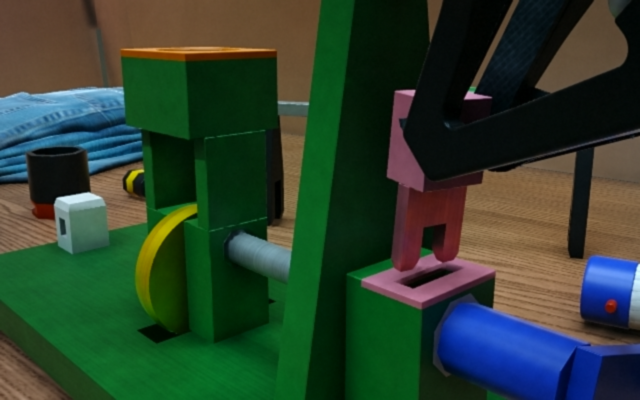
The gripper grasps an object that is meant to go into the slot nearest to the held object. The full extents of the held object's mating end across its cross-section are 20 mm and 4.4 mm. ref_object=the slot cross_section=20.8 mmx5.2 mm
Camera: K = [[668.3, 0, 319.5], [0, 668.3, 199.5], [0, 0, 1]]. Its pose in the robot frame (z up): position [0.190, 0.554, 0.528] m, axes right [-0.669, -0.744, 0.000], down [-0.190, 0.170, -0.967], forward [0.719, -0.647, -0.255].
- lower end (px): [424, 264]
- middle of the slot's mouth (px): [430, 274]
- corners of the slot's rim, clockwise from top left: [396, 281], [445, 262], [462, 267], [413, 287]
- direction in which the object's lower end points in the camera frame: [-0.06, 0.95, 0.31]
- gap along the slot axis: 3 mm
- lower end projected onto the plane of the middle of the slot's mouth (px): [424, 276]

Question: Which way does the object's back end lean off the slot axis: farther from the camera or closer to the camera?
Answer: closer

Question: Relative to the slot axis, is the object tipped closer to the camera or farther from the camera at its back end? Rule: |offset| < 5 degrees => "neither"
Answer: neither

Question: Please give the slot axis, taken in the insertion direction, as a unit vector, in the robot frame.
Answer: [0.00, 0.00, -1.00]

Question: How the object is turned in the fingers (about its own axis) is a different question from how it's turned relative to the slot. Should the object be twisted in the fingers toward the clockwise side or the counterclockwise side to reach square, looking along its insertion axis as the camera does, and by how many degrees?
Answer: the counterclockwise side, 8 degrees

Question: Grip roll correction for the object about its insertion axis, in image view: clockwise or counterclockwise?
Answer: counterclockwise

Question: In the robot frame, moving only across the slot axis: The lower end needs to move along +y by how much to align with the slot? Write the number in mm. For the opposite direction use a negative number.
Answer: -2

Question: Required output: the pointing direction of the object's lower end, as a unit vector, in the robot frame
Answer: [0.08, 0.01, -1.00]

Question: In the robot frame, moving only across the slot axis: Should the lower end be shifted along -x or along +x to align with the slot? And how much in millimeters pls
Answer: 0 mm

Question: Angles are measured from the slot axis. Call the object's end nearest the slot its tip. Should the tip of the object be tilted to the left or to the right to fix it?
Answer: The tip should be tilted to the right.

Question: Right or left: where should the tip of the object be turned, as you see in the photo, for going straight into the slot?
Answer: right

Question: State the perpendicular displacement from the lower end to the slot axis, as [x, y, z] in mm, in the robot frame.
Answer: [-0.4, -2.2, 0.0]

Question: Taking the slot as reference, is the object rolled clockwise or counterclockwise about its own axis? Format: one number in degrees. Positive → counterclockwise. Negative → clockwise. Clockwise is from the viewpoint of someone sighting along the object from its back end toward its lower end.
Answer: -10

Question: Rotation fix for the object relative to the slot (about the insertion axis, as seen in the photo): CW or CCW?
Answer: CCW
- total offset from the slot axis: 2 mm
